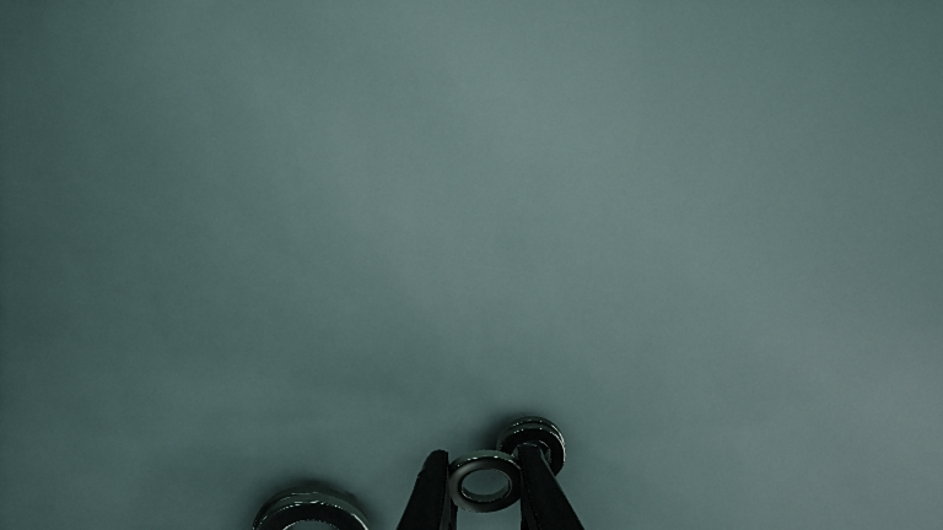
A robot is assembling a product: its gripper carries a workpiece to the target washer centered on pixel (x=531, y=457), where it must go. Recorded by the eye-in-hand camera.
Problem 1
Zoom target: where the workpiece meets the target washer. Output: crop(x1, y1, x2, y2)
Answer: crop(350, 220, 660, 530)
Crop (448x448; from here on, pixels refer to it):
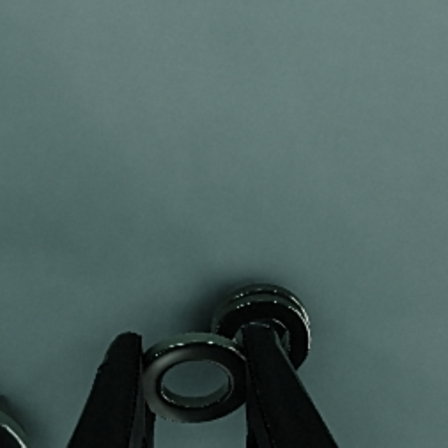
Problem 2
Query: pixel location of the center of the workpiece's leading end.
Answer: (194,374)
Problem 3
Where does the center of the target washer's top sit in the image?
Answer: (261,343)
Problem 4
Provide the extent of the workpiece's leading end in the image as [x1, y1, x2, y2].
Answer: [134, 331, 253, 413]
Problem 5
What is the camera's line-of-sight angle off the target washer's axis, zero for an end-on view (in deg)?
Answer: 40.8 degrees
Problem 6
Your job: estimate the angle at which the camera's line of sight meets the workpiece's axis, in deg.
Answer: 53.4 degrees
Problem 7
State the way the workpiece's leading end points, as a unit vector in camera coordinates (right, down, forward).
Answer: [-0.03, -0.41, 0.91]
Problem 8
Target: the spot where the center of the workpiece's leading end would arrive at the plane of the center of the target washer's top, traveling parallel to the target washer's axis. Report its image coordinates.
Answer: (190,309)
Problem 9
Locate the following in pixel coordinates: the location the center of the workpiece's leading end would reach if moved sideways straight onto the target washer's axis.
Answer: (277,413)
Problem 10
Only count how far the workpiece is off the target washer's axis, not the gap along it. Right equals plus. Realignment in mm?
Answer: 13 mm
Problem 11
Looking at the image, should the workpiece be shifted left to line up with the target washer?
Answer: No
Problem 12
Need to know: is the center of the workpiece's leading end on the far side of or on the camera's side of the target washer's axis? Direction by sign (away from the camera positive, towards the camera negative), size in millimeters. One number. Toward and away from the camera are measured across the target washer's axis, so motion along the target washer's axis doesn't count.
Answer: -10
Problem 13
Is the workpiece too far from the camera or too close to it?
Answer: Too close to the camera, by 10 mm.
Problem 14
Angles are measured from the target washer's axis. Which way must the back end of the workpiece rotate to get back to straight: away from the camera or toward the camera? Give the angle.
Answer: Toward the camera, 10.9°
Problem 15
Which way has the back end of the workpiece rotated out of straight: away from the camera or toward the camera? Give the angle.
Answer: Away from the camera, 10.9°
